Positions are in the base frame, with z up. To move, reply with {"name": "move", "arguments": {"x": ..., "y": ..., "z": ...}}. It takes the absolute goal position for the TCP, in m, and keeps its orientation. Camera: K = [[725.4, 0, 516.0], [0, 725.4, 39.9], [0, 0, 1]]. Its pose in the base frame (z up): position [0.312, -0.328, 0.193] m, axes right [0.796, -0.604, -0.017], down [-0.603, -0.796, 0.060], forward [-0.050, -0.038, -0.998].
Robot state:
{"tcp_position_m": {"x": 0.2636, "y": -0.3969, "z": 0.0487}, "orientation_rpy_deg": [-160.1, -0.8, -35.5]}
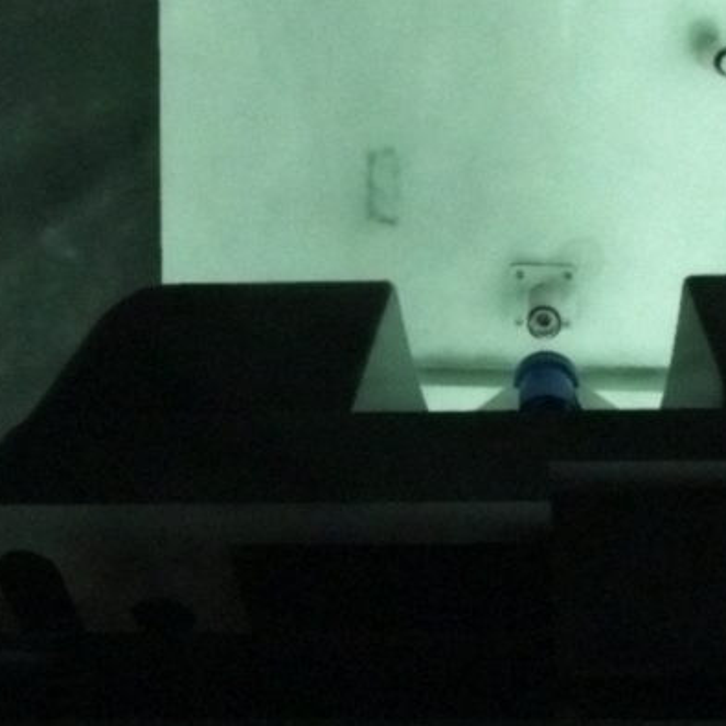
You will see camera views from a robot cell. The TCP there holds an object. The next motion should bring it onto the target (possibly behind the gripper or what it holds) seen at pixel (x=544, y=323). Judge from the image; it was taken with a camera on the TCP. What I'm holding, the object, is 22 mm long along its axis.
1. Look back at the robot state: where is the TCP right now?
{"x": 0.2636, "y": -0.3969, "z": 0.0487}
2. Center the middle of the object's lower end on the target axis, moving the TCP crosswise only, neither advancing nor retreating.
{"name": "move", "arguments": {"x": 0.2660, "y": -0.3937, "z": 0.0487}}
